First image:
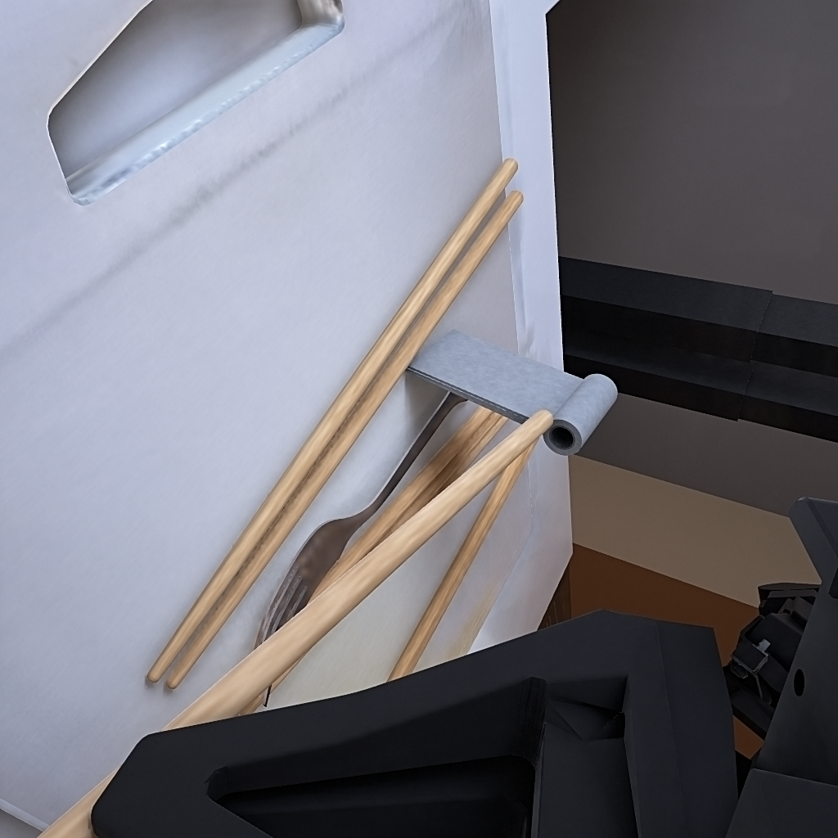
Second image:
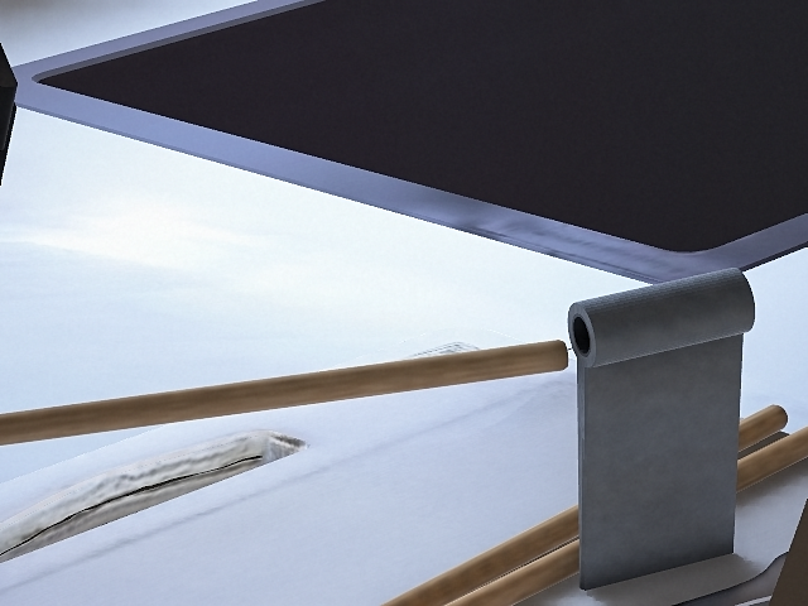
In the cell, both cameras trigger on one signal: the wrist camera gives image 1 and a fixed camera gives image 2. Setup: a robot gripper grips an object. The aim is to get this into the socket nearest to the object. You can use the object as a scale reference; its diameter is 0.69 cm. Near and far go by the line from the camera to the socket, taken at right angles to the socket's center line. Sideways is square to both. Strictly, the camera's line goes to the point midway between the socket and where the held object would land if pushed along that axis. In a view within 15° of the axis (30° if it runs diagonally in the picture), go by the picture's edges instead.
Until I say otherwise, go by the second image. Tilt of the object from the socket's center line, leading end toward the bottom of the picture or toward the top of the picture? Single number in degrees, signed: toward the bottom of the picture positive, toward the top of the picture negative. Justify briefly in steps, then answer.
Leading end at (565, 354)
50 mm back along its center line: (345, 383)
If it were straight, that would be at (356, 401)
The difference has a component of 19.6 px toward the top of the picture
At about 4.59 px/mm, that's 19.6 / 4.59 = 4.3 mm
Its back end leans asin(4.3 / 50) = 5° that way, so its leading end points toward the bottom of the picture
Final answer: 5
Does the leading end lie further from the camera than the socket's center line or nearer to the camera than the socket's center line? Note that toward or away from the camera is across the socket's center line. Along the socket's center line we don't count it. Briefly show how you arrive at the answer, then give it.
The second image: leading end at (565, 354), socket at (581, 335)
The first image: leading end at (545, 418), socket at (561, 437)
Let g be the gap along the axis, d the offset away from the second image's camera, and s the offset downward in the second image
s ≈ 3.4 mm
In the second image it looks 4.4 mm out along the axis: 0.93 g + 0.38 d = 4.4
In the first image it looks -1.9 mm out along the axis: 0.6 g - 0.53 d + 0.6 s = -1.9
Solving: g = 1.2 mm, d = 8.7 mm
Final answer: Further
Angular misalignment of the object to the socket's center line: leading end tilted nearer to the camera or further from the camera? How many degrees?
Nearer, 8°
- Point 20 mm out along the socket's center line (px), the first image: (539, 465)
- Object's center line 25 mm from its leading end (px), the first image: (518, 441)
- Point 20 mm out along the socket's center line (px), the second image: (498, 353)
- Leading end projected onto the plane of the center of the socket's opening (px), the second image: (570, 353)
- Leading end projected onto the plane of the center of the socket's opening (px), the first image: (546, 416)
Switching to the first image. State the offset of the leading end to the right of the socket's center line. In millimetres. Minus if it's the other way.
-8.9
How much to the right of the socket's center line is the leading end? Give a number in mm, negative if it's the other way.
-8.9
